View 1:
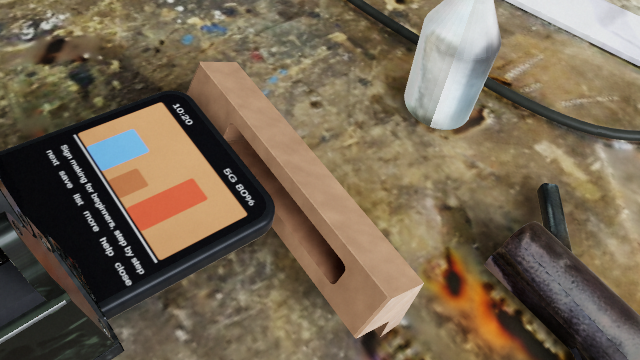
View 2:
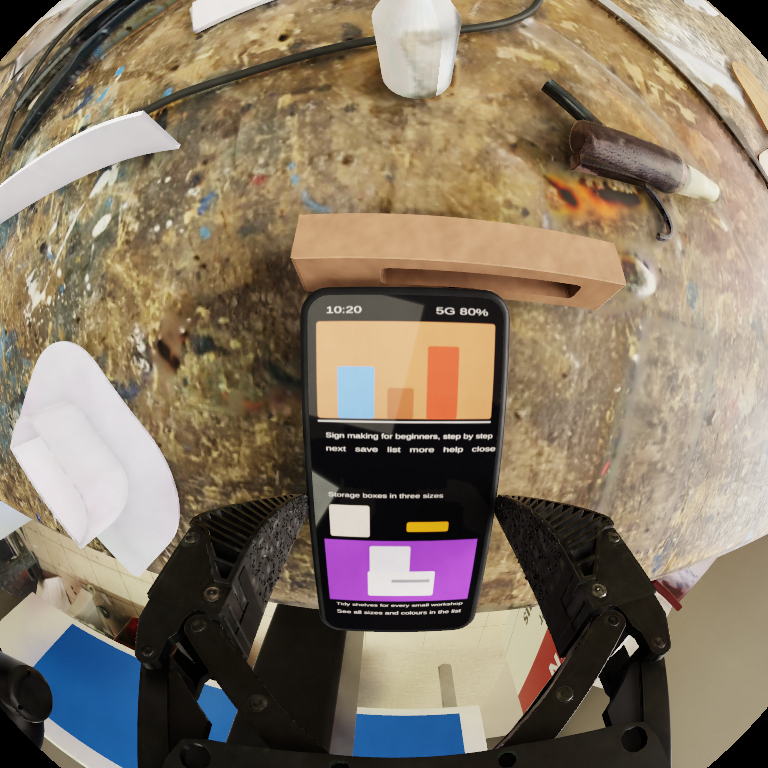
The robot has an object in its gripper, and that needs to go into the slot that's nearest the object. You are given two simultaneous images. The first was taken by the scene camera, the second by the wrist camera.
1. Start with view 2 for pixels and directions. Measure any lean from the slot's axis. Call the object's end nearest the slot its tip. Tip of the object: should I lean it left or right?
Left.

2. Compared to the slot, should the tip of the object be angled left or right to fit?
Left.

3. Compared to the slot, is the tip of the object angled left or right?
Right.

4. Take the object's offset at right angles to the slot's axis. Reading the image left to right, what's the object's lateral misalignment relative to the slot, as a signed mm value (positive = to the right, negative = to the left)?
-31.3 mm

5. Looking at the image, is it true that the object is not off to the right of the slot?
Yes

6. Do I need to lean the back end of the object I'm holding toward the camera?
Yes.
